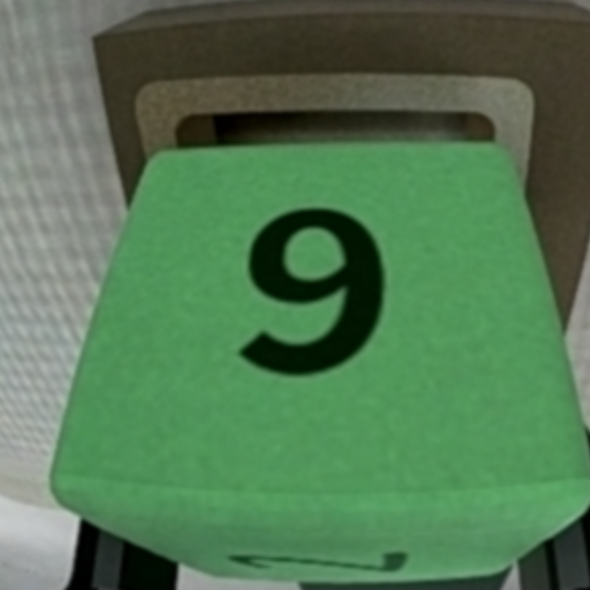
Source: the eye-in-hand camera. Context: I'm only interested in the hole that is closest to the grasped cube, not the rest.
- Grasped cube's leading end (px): (339, 253)
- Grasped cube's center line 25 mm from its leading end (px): (337, 344)
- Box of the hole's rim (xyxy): [172, 107, 502, 350]
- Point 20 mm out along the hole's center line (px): (339, 292)
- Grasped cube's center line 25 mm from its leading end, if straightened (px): (337, 322)
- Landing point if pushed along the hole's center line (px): (340, 227)
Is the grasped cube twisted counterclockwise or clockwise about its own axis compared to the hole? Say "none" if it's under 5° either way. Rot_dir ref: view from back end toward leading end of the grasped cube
none
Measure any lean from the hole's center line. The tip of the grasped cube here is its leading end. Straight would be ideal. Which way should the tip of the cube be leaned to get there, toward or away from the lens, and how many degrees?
Away from the lens, 16°
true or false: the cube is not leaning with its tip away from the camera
true
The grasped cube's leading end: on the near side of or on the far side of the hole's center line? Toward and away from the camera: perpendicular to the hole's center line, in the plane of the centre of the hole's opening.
Near side
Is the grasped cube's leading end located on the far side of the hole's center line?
No
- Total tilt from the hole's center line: 16°
